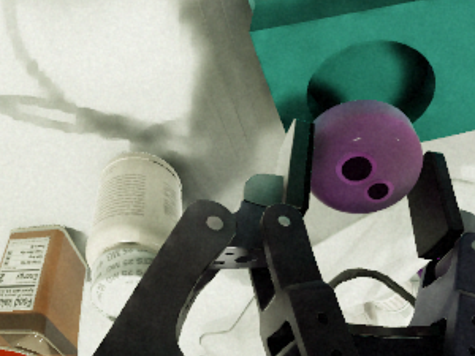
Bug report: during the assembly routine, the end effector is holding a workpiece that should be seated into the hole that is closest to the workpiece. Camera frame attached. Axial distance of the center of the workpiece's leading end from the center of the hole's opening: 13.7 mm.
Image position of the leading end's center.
(358,148)
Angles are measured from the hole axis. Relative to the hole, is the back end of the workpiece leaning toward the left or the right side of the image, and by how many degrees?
Toward the right side, 4 degrees
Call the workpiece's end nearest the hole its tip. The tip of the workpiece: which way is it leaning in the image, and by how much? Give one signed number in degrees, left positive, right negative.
4°
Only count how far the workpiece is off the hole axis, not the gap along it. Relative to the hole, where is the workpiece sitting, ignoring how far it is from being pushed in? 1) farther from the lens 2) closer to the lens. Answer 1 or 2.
1
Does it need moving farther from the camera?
No.
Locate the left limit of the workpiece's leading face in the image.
(300,159)
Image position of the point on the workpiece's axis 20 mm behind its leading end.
(366,180)
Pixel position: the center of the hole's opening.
(371,94)
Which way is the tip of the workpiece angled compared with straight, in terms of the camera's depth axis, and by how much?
Away from the camera, 14°
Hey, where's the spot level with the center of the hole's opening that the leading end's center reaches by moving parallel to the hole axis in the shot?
(354,124)
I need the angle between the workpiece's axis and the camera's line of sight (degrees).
35°
